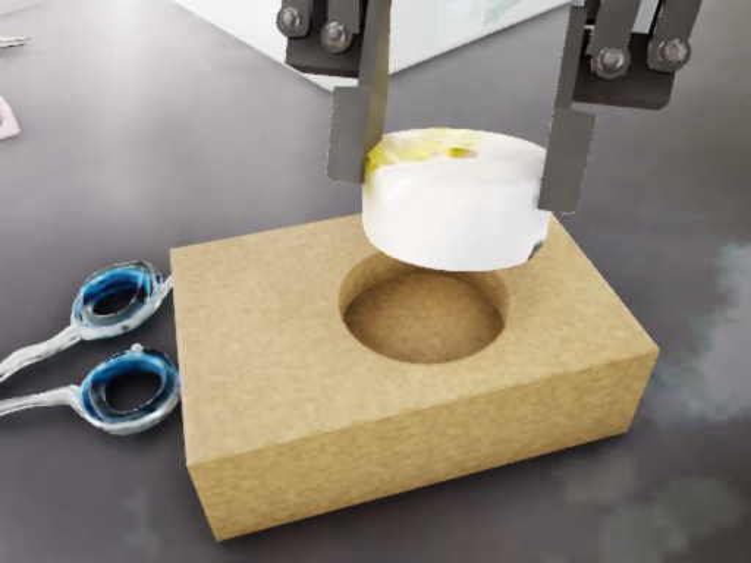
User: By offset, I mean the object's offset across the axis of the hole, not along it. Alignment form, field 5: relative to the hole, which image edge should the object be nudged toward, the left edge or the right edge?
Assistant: Left edge

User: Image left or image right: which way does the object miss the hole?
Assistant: Image right

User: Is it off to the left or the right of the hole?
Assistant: right

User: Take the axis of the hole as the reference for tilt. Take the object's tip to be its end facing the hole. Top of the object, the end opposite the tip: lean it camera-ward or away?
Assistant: Camera-ward

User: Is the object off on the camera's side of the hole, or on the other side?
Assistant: the other side
